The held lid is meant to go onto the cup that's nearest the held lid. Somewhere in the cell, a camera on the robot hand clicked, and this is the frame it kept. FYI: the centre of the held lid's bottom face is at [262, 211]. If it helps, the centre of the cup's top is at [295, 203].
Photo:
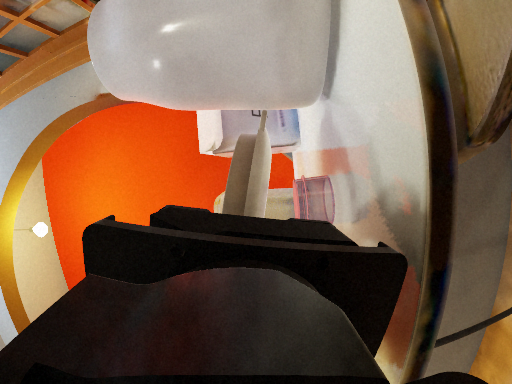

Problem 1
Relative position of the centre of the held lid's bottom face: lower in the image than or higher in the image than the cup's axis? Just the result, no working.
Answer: lower

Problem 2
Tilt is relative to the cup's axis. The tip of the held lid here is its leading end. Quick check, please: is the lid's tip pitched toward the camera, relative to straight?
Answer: No

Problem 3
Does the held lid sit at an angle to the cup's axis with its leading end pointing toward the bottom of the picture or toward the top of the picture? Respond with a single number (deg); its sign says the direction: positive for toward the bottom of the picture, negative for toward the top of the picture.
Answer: 13

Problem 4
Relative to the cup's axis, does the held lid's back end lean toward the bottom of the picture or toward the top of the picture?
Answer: up

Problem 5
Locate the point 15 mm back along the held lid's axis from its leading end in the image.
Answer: [244, 209]

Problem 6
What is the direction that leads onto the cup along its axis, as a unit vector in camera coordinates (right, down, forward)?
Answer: [0.99, -0.09, -0.08]

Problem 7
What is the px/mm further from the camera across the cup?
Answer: 0.1

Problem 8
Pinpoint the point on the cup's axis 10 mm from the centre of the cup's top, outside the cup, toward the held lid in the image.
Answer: [283, 204]

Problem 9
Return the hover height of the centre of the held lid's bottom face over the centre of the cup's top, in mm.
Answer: 28.1

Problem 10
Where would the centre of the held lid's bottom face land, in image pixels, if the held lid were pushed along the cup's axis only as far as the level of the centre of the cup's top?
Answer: [296, 208]

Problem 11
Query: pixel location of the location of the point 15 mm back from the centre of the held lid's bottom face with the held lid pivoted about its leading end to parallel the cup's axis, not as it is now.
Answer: [244, 213]

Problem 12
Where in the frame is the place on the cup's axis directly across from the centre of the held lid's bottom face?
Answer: [262, 206]
